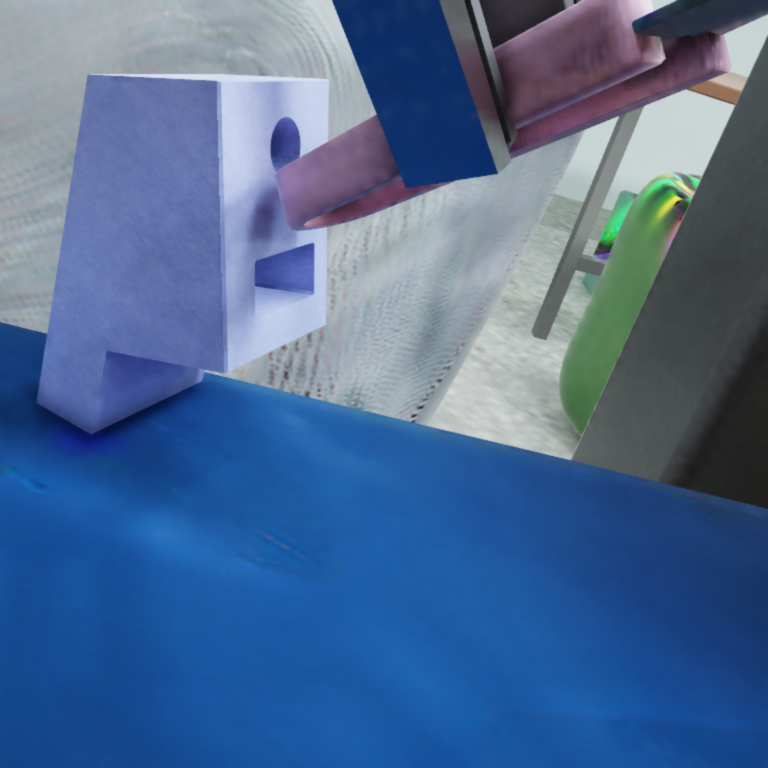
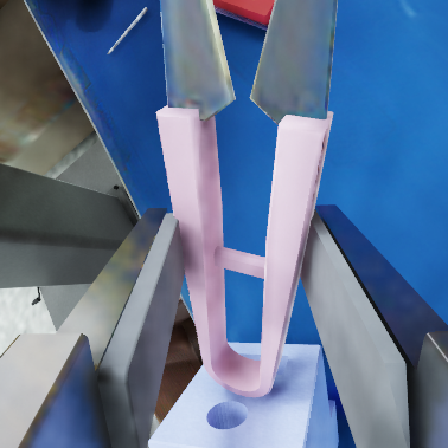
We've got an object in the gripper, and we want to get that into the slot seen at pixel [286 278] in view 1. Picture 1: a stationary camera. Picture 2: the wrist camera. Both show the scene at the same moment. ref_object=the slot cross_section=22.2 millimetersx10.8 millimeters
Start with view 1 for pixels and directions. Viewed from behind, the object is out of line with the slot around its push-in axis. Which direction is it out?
Clockwise
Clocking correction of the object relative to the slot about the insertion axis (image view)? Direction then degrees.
CCW 5 deg
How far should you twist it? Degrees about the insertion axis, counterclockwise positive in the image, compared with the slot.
+5
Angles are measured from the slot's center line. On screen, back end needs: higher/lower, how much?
Lower, 20°
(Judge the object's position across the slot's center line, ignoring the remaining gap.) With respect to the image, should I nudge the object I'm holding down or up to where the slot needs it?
down
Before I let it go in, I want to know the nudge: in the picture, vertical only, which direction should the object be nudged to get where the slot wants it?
Down
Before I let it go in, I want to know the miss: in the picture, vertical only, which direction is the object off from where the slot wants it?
Up
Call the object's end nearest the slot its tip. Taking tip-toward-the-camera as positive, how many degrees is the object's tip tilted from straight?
-21 degrees
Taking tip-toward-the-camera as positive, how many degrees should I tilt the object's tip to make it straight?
21 degrees
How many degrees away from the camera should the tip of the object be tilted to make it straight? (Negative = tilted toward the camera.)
-21°
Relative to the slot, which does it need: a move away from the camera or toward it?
away
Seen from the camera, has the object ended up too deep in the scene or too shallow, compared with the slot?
Too shallow
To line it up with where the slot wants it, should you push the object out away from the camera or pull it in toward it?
Push out
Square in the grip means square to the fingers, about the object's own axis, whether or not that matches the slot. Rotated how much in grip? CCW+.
-22°
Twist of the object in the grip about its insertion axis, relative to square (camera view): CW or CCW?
CW
